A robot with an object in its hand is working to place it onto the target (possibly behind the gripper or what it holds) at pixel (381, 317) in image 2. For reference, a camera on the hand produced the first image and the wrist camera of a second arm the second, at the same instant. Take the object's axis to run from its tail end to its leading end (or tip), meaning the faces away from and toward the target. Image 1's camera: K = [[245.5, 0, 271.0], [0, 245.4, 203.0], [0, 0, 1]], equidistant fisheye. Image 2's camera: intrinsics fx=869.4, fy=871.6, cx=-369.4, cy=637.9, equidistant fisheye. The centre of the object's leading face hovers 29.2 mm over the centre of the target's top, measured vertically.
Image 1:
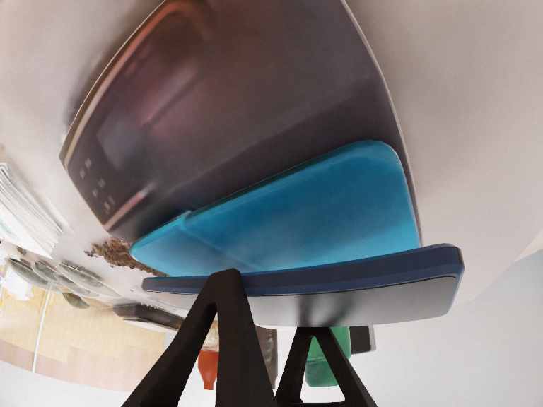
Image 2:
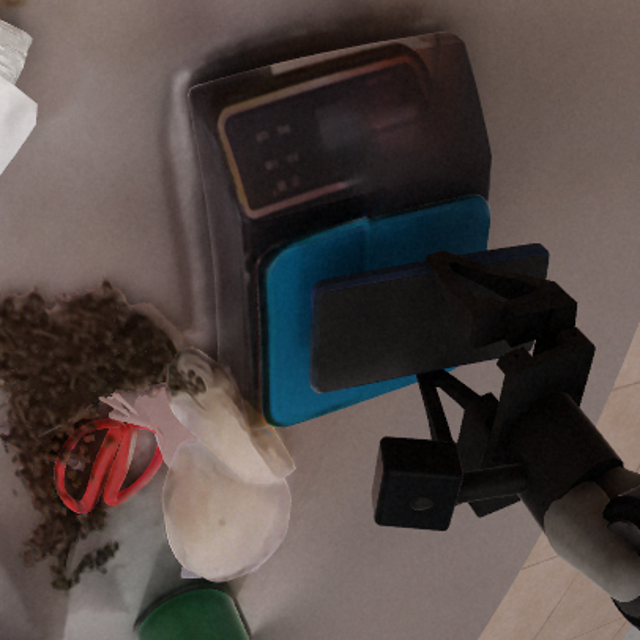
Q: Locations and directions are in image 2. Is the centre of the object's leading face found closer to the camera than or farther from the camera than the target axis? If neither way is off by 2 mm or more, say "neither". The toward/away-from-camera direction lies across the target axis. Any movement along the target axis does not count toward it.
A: Closer
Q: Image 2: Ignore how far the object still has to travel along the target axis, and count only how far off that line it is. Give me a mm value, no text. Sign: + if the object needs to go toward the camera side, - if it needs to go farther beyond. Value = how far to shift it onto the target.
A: -9.3
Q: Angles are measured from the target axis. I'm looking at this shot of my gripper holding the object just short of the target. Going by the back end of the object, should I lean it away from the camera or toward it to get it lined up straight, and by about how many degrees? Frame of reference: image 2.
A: Away from the camera, 7°
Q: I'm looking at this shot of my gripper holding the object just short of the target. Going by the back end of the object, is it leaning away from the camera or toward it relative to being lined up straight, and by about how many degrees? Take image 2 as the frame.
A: Toward the camera, 7°
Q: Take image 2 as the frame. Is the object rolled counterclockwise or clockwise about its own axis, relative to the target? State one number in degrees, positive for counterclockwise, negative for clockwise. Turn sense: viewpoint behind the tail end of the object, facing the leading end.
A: 0
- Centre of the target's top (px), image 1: (279, 267)
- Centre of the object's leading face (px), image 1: (278, 298)
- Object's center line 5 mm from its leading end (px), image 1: (277, 307)
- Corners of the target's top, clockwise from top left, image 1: (122, 254), (388, 131), (422, 263), (245, 305)
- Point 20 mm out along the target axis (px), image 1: (279, 295)
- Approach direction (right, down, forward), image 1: [0.00, -0.79, 0.61]
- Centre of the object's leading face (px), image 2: (429, 312)
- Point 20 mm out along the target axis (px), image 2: (399, 338)
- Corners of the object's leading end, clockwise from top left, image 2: (308, 280), (543, 240), (526, 344), (307, 386)
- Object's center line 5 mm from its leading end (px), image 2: (433, 317)
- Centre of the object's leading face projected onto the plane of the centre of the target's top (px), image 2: (401, 281)
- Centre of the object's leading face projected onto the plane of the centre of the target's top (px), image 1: (278, 248)
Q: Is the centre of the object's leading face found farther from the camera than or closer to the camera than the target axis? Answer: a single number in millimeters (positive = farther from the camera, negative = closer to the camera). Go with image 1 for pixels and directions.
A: -27.5
